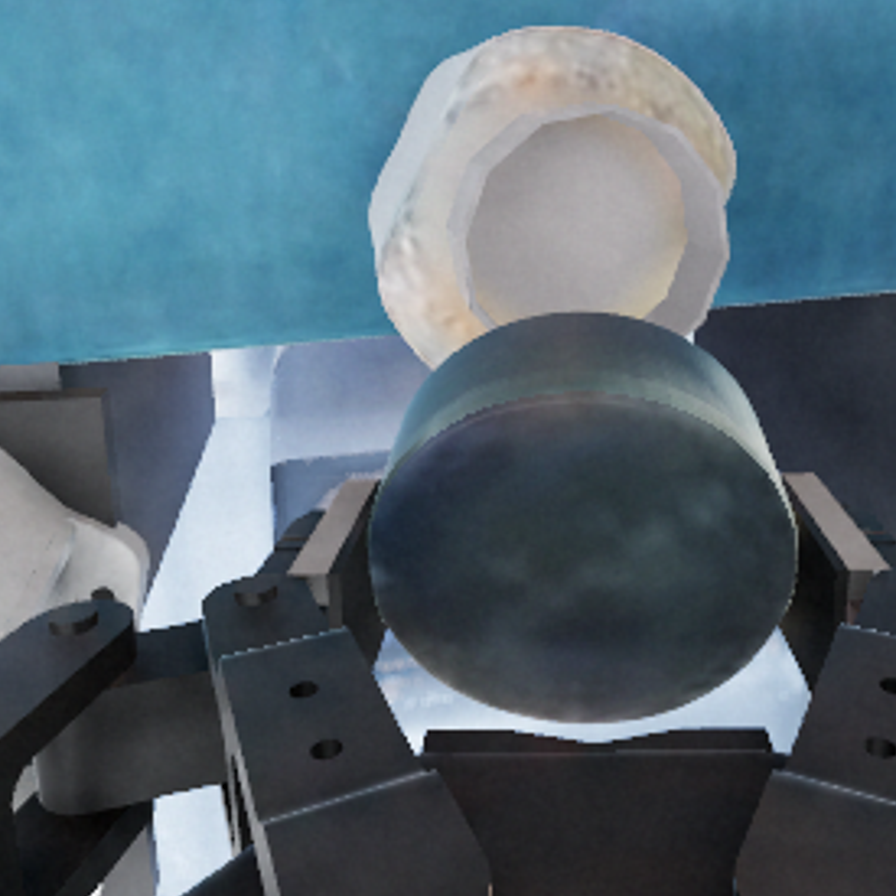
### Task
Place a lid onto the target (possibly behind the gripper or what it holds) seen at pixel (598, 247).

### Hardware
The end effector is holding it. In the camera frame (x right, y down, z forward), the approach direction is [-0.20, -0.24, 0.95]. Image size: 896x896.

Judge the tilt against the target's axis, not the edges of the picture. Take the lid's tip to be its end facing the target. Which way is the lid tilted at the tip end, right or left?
Right
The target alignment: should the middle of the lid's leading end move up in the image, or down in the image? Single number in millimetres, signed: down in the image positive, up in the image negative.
-32.1
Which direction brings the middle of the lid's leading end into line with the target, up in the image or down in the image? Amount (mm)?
up, 32.1 mm
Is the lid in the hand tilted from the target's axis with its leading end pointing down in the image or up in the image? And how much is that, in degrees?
up, 12°
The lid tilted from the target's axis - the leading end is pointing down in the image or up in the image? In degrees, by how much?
up, 12°
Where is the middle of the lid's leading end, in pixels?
[578, 477]
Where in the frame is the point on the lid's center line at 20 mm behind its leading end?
[581, 557]
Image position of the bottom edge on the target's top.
[596, 381]
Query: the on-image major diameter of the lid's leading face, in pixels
370 px
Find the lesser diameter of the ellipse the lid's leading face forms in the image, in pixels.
305 px
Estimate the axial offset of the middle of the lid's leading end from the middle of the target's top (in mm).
36.2 mm
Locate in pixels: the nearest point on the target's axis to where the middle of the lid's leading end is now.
[658, 283]
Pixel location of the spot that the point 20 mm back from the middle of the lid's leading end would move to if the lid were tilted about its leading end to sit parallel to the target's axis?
[612, 530]
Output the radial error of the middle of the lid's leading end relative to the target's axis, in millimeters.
34.5 mm
